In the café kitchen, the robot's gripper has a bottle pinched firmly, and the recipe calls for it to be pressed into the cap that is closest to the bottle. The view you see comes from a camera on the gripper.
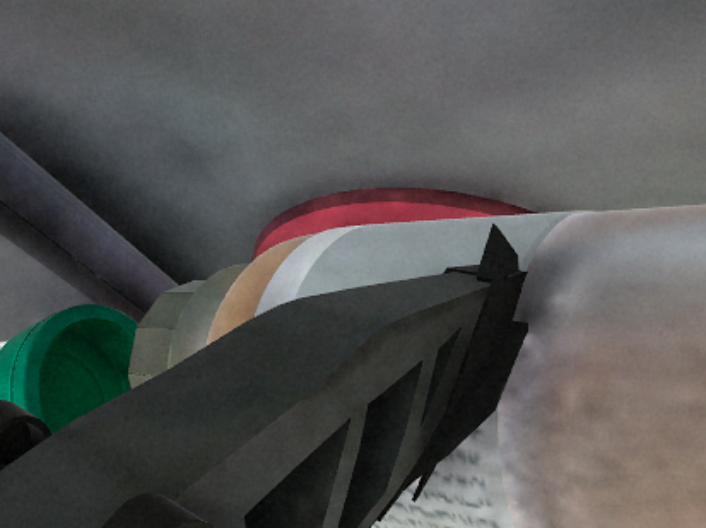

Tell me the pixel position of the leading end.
(196, 366)
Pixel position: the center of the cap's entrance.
(106, 394)
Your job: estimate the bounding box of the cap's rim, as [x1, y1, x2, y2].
[38, 317, 166, 472]
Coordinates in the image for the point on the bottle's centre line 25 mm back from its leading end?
(286, 373)
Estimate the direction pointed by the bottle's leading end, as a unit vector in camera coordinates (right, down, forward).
[-0.73, -0.02, 0.68]
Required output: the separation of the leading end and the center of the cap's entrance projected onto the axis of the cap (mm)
23.0
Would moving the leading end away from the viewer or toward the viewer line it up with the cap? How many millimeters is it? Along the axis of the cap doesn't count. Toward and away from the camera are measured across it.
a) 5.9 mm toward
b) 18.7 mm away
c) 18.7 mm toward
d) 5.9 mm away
a
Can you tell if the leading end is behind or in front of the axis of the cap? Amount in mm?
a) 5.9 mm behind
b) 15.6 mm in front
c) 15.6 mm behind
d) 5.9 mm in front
a
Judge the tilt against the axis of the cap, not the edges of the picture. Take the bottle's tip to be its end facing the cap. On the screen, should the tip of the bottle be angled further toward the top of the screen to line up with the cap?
No
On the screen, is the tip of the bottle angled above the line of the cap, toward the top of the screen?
Yes
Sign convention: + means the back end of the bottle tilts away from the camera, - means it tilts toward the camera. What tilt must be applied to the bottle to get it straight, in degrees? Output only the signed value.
+5
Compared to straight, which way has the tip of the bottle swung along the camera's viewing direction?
Away from the camera
